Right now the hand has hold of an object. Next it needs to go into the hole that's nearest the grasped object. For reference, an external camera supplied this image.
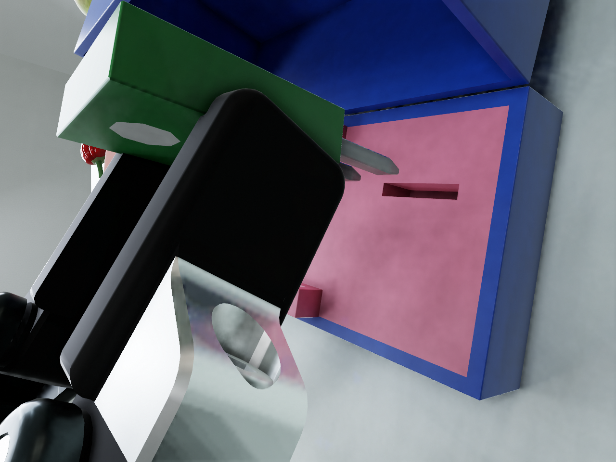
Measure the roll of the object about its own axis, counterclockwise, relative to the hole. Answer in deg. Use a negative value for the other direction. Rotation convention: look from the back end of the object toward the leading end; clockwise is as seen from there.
7.8

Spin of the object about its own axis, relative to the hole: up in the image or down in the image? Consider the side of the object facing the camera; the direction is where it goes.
Up

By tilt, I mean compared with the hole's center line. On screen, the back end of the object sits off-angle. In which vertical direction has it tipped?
Up

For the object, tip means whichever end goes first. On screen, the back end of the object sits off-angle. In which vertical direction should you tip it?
Down

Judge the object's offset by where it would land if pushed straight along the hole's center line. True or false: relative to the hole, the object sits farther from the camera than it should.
False

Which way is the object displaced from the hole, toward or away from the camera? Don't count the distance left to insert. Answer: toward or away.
toward

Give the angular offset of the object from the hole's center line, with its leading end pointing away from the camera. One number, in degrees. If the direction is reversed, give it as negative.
0.1

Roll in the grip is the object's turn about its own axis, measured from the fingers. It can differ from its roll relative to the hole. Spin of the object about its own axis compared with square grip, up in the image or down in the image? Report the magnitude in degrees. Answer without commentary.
Up, 8.7°

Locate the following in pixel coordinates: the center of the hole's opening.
(417, 190)

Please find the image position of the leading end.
(359, 178)

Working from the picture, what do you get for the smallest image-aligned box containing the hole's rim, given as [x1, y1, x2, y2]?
[382, 182, 459, 199]

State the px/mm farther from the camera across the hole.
3.0

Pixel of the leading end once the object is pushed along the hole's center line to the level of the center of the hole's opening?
(438, 200)

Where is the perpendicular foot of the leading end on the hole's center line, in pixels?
(338, 168)
